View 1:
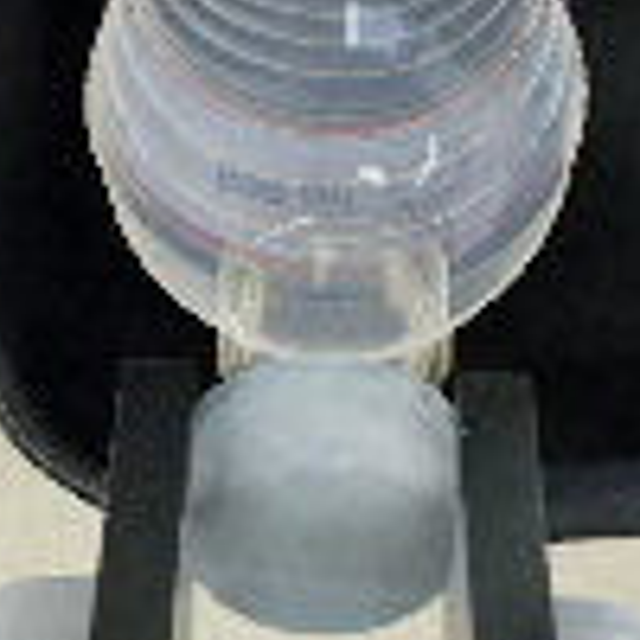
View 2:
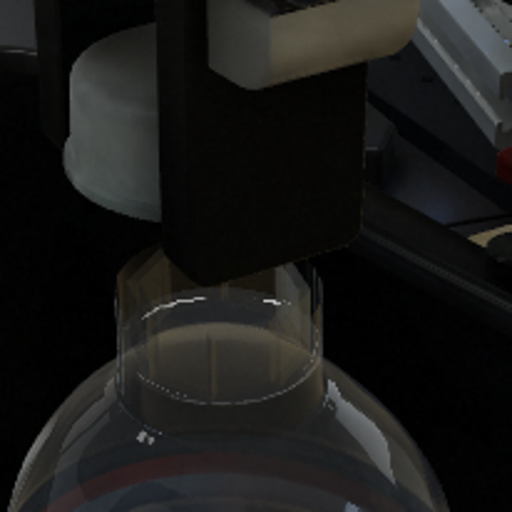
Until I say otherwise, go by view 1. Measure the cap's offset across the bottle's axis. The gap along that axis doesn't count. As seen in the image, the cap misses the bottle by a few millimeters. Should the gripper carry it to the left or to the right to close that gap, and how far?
To the right, 0.8 mm
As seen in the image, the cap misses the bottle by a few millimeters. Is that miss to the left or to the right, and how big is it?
To the left, 0.8 mm
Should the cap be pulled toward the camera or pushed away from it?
pushed
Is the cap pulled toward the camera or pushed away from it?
pulled
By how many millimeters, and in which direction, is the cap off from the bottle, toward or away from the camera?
3.9 mm toward the camera
